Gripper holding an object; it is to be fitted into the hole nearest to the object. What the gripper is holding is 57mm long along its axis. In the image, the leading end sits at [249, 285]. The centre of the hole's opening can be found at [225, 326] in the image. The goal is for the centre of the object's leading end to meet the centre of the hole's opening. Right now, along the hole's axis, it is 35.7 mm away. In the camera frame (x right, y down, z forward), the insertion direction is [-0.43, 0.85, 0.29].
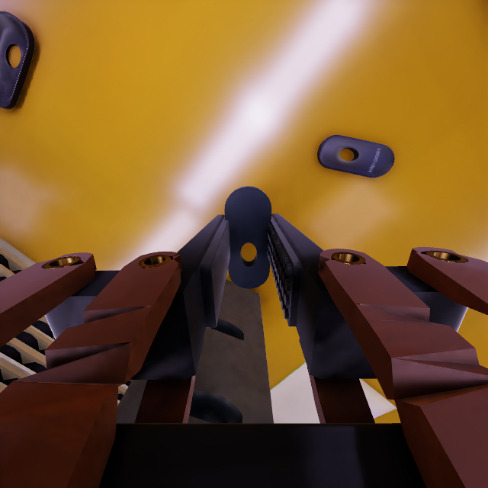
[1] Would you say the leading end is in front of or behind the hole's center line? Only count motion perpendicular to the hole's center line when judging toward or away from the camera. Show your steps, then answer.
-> Leading end at [249, 285], hole at [225, 326]
Gap along the axis ≈ 35.7 mm
Pushed straight in, it lands at [225, 329]
Its miss has a component of 2.2 px toward the viewer
Scale that way ≈ 1.08 px/mm
Offset = 2.2 / 1.08 = 2.0 mm
Answer: in front
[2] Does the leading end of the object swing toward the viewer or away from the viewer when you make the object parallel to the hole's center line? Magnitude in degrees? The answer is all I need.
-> toward, 10°
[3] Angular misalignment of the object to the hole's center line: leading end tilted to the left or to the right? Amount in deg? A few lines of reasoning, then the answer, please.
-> Leading end at [249, 285]
50 mm back along its center line: [248, 200]
If it were straight, that would be at [291, 209]
The difference has a component of 41.1 px to the left
At about 1.96 px/mm, that's 41.1 / 1.96 = 21.0 mm
Its rear end leans asin(21.0 / 50) = 25° that way, so its leading end points to the right
Answer: right, 25°
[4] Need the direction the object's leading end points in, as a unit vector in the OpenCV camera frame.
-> [0.02, 0.93, 0.36]
